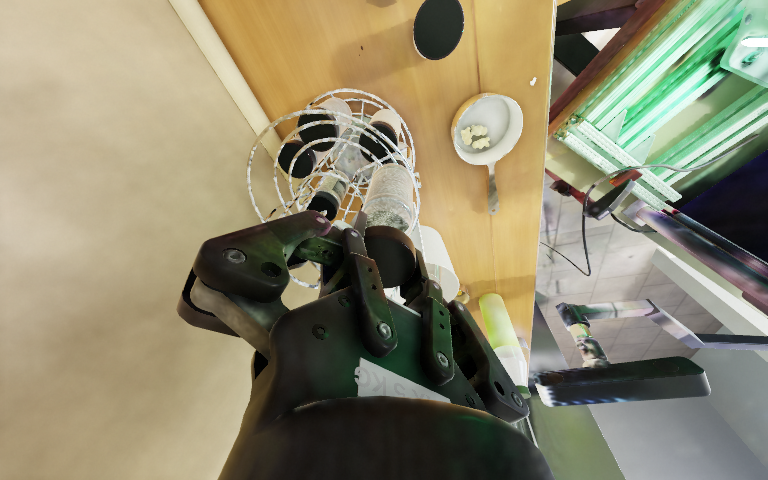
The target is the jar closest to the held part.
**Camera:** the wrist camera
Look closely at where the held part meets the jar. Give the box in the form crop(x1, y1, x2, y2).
crop(320, 160, 450, 290)
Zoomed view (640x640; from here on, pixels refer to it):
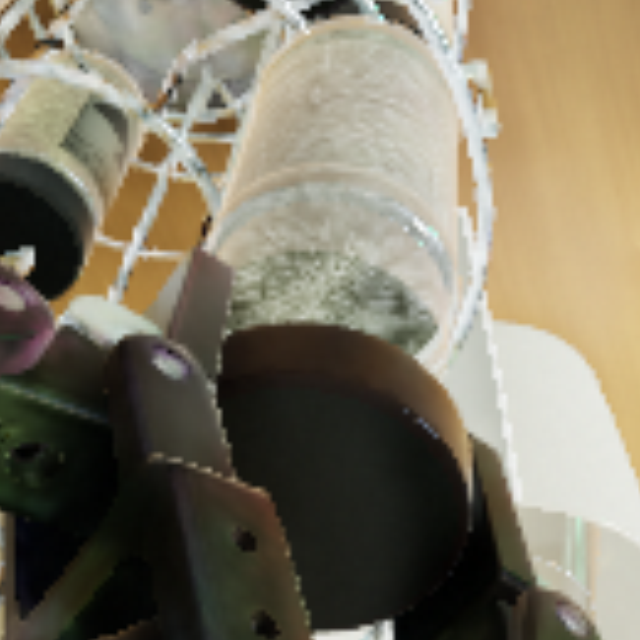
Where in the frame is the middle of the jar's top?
(325, 306)
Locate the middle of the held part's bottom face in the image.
(308, 457)
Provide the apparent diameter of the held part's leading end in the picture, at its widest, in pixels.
321
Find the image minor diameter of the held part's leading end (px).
251
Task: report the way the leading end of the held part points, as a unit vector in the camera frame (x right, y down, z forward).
[0.09, -0.57, 0.82]
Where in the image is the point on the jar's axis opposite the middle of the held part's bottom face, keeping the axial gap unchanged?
(302, 454)
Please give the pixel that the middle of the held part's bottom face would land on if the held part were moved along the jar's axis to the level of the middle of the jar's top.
(331, 309)
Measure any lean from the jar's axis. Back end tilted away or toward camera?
toward
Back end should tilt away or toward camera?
away
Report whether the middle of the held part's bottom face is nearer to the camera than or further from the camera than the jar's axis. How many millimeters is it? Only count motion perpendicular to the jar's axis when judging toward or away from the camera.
0 mm
